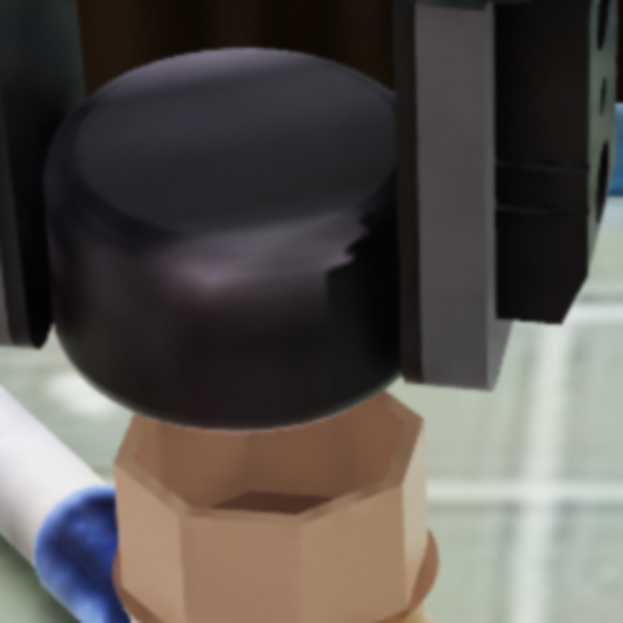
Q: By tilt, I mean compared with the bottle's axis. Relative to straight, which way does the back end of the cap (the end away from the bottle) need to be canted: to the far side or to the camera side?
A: Far side
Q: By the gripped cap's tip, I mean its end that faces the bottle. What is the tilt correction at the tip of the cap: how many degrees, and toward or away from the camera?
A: 4° toward the camera
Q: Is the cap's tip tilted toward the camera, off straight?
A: No.
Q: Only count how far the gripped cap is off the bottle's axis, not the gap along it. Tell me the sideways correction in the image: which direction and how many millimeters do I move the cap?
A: Right, 1.3 mm
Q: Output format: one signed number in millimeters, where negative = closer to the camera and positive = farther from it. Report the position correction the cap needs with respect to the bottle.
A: -4.6
